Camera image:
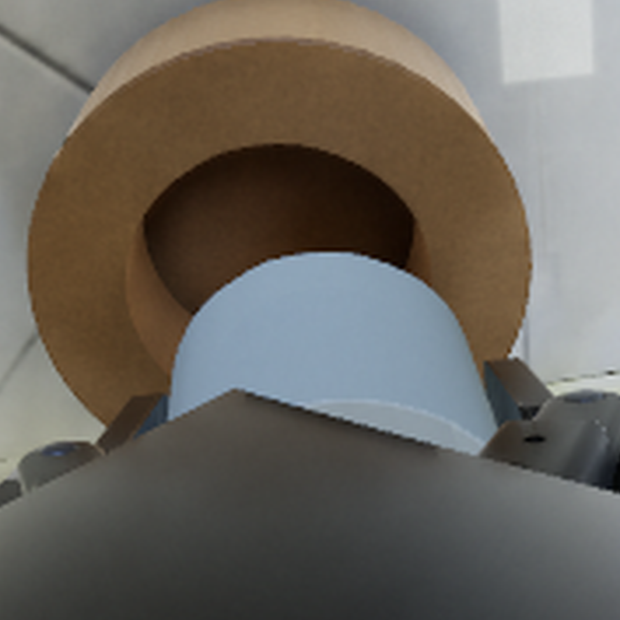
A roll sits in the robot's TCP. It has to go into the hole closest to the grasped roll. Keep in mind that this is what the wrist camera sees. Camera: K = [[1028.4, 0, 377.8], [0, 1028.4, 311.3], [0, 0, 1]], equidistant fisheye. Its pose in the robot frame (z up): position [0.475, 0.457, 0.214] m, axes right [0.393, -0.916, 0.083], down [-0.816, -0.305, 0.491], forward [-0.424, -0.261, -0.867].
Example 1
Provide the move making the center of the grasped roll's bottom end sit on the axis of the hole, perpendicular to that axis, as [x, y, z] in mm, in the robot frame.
[11.8, 13.3, 0.0]
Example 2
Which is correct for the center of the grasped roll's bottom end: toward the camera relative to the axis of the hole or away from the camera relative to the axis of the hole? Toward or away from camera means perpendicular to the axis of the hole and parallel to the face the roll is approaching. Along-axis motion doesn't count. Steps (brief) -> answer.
Leading end at (323, 387), hole at (279, 289)
Gap along the axis ≈ 9.9 mm
Pushed straight in, it lands at (321, 359)
Its miss has a component of 71.7 px away from the camera
Scale that way ≈ 4.49 px/mm
Offset = 71.7 / 4.49 = 16.0 mm
Answer: Away
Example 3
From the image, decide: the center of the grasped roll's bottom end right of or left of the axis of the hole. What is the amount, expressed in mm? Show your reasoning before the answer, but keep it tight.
Leading end at (323, 387), hole at (279, 289)
Gap along the axis ≈ 9.9 mm
Pushed straight in, it lands at (321, 359)
Its miss has a component of 39.8 px right
Scale that way ≈ 5.19 px/mm
Offset = 39.8 / 5.19 = 7.7 mm
Answer: Right, 7.7 mm
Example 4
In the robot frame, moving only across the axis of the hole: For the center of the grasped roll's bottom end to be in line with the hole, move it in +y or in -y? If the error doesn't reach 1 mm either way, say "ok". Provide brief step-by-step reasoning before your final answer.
Move right ≈ -7.7 mm, along [0.39, -0.92, 0.00]
Move away from the camera ≈ -16.0 mm, along [-0.92, -0.39, 0.00]
y: -7.7 × -0.92 + -16.0 × -0.39 = 13.3 mm
Answer: +y
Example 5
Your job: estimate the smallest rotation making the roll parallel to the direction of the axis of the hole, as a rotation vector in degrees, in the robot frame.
[-1, -2, 0]
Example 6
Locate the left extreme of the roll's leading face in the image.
(172, 394)
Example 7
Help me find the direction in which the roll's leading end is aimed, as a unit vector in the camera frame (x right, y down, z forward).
[-0.11, -0.47, 0.87]
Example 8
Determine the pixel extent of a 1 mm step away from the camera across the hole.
4.7
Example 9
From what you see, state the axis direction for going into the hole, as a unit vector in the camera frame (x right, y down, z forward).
[-0.08, -0.49, 0.87]
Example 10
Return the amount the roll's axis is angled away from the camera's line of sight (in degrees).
33°
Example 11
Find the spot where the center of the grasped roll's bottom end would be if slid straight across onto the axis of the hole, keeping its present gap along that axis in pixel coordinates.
(278, 315)
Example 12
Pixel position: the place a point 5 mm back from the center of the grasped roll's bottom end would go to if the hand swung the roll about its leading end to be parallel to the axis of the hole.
(324, 402)
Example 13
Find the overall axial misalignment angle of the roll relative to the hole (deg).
2°
